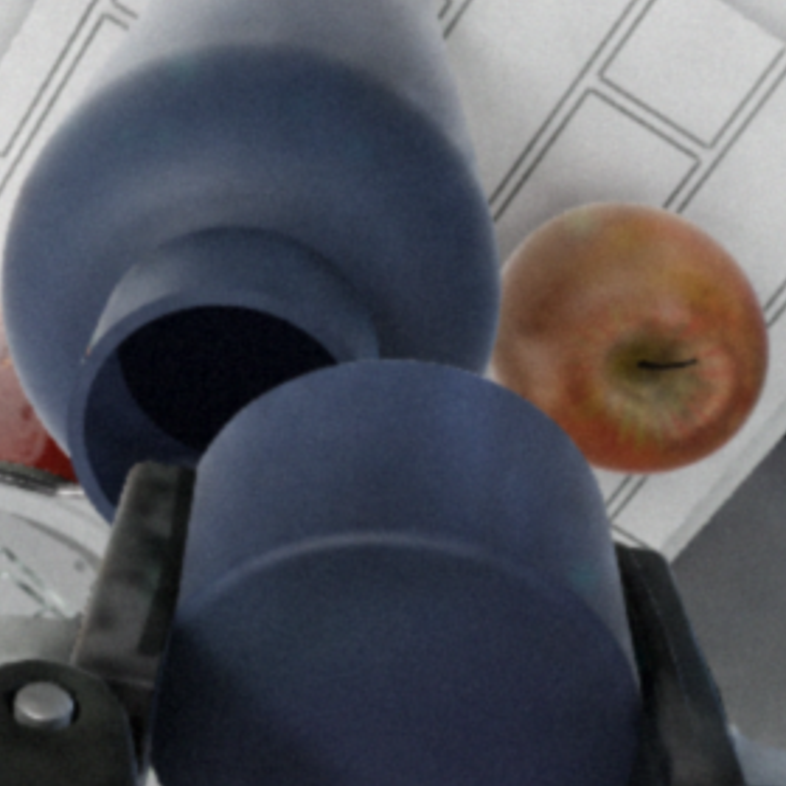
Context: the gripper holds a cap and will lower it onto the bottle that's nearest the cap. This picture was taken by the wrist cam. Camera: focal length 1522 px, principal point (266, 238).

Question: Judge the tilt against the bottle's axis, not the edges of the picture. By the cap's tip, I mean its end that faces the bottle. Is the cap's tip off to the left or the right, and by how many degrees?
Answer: The right, 2°
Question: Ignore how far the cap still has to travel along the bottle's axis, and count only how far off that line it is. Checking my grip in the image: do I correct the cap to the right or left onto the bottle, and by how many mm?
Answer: Left, 19.1 mm
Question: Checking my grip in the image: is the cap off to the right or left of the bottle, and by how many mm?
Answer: Right, 19.1 mm
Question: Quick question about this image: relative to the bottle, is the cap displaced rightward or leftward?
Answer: It's displaced rightward.
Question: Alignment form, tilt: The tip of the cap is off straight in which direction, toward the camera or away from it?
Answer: The tip is off straight by 7° toward the camera.
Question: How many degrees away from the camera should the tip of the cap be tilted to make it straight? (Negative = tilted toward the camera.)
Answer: 7°
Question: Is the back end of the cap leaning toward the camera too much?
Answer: No
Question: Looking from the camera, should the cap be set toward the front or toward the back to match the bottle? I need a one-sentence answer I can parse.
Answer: It should be set toward the back.
